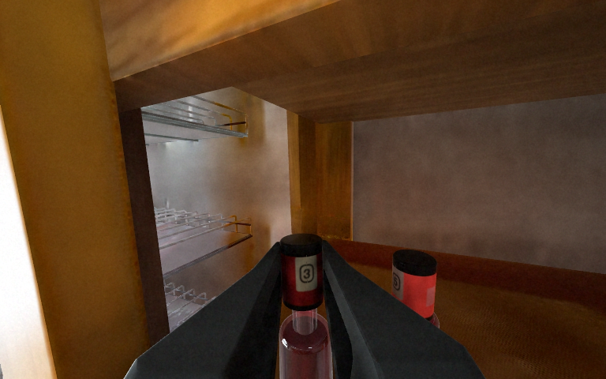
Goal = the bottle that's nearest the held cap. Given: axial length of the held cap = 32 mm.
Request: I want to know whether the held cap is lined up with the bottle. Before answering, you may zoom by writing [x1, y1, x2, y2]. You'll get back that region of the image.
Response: [240, 230, 370, 360]
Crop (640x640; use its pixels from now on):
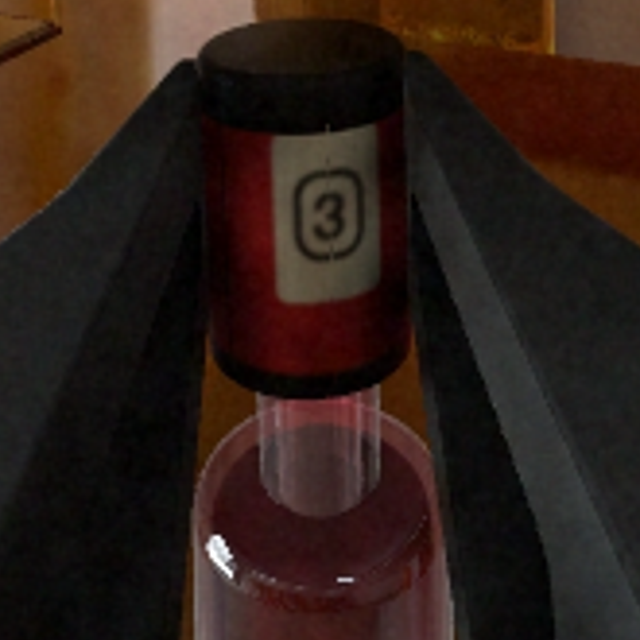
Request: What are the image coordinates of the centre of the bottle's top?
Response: [317, 369]
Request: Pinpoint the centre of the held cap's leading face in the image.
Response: [311, 335]
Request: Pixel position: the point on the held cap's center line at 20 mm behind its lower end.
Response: [305, 153]
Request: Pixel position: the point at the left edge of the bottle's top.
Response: [256, 371]
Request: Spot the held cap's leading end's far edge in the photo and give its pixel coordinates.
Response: [310, 281]
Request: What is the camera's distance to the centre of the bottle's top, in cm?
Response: 12.7 cm
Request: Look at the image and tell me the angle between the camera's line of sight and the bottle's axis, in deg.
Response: 54
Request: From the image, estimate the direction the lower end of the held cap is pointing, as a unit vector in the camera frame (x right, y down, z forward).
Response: [0.03, 1.00, 0.07]
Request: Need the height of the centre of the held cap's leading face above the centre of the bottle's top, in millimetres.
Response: 3.9
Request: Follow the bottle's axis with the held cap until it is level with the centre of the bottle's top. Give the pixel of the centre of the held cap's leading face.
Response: [311, 368]
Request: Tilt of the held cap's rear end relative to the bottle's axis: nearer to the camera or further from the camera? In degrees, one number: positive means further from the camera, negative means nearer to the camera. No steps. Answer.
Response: 4
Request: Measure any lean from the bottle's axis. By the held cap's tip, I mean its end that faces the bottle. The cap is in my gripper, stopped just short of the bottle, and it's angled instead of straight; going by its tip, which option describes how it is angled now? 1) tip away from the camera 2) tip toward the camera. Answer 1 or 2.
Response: 2
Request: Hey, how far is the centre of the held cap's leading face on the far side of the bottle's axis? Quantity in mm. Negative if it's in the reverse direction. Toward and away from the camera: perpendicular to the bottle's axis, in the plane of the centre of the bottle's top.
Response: 0.2
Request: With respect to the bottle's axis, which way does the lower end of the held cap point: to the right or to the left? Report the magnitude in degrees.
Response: 0°
